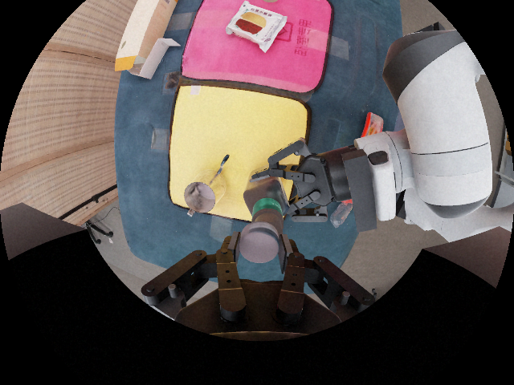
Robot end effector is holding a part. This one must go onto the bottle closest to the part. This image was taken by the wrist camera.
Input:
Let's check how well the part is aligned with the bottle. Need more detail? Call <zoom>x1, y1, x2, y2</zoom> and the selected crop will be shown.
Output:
<zoom>200, 190, 300, 290</zoom>
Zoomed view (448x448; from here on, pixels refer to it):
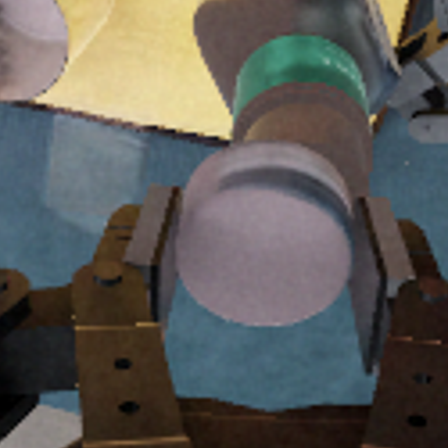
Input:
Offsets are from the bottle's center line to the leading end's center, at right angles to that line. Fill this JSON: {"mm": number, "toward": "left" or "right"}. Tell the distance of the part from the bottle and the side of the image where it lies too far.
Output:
{"mm": 8.8, "toward": "left"}
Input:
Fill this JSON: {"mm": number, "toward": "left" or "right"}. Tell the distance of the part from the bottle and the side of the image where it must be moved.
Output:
{"mm": 8.8, "toward": "right"}
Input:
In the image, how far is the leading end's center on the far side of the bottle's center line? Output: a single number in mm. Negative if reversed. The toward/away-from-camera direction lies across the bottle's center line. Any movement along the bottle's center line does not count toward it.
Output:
1.2
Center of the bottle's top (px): (304, 199)
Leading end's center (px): (266, 210)
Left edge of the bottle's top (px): (236, 198)
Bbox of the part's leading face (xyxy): [182, 137, 350, 275]
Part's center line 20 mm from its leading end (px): (265, 263)
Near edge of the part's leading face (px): (266, 137)
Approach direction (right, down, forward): [0.04, -0.36, 0.93]
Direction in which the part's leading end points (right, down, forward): [0.03, -0.34, 0.94]
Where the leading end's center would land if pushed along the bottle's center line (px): (266, 202)
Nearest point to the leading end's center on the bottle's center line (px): (304, 207)
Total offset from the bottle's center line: 8.9 mm
